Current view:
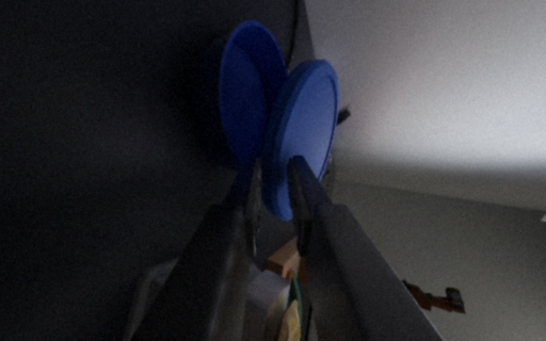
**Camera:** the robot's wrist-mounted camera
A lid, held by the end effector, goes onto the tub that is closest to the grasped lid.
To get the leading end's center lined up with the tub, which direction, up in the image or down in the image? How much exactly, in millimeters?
Up, 22 mm

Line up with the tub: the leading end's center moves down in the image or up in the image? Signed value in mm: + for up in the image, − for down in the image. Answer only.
22

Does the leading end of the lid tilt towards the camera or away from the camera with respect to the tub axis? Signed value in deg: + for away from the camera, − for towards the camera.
7

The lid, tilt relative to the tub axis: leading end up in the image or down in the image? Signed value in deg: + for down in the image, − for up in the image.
-7

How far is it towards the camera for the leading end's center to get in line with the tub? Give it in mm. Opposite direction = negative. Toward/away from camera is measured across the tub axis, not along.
5

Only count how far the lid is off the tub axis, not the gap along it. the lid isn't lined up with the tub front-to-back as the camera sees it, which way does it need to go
forward, toward the camera
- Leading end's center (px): [303, 146]
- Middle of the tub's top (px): [267, 111]
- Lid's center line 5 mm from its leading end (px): [310, 147]
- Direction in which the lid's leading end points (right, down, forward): [-0.83, -0.27, 0.48]
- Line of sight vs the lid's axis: 69°
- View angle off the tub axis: 63°
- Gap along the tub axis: 25 mm
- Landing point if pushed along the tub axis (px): [270, 143]
